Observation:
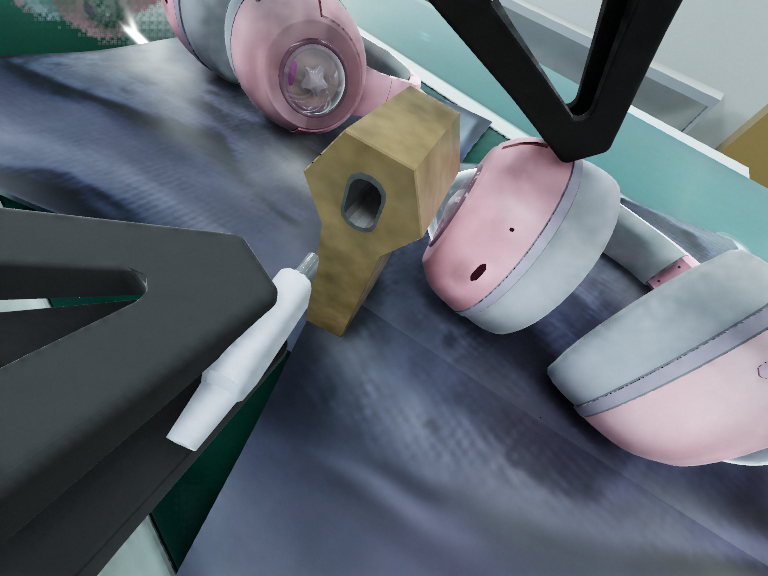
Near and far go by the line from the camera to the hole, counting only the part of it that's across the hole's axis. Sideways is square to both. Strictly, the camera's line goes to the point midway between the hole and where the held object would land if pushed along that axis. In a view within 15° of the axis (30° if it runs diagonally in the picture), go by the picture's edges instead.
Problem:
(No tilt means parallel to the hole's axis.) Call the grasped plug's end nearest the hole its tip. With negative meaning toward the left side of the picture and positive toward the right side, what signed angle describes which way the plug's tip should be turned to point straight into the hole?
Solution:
+4°
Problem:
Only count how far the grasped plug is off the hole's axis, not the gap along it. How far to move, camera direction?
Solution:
3 mm away from the camera.
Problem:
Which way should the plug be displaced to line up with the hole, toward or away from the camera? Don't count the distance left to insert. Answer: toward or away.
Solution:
away
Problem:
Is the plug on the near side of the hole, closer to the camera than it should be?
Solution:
Yes
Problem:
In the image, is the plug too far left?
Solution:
No
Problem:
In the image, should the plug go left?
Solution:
Yes
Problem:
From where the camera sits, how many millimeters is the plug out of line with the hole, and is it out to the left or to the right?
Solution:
1 mm, to the right
